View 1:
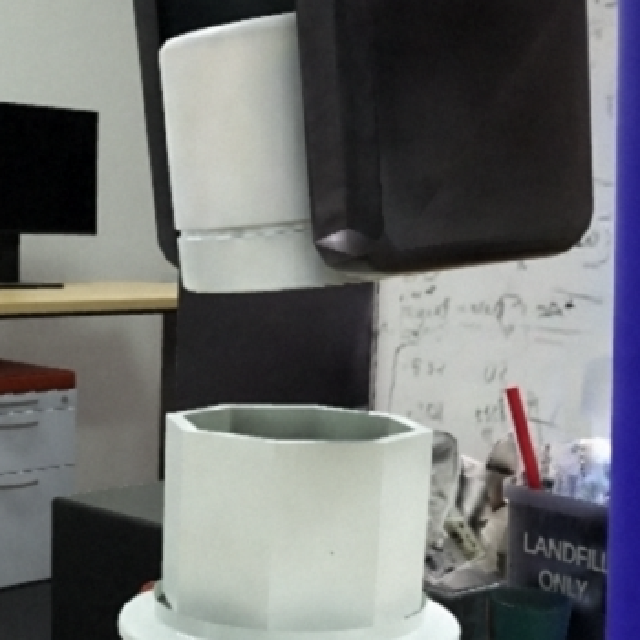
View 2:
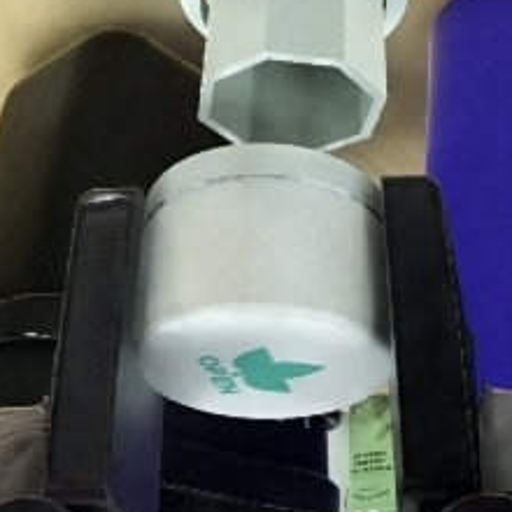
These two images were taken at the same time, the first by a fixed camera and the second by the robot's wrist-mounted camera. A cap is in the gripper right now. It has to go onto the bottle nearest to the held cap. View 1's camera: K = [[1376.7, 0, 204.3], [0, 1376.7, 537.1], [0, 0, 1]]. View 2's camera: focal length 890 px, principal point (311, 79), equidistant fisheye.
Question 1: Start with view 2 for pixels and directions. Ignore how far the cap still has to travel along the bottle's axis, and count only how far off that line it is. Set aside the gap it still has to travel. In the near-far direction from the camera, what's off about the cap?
It's too far from the camera.
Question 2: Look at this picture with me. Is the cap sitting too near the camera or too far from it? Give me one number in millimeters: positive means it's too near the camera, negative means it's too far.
-3.4 mm
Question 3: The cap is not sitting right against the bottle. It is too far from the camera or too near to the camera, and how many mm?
Too far from the camera, by 3.4 mm.
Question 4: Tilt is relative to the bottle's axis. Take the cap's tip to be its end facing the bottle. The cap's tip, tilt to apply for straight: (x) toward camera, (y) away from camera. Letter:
x
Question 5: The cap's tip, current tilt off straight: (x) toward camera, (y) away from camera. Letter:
y
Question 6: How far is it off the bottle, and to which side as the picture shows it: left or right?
2.3 mm to the left
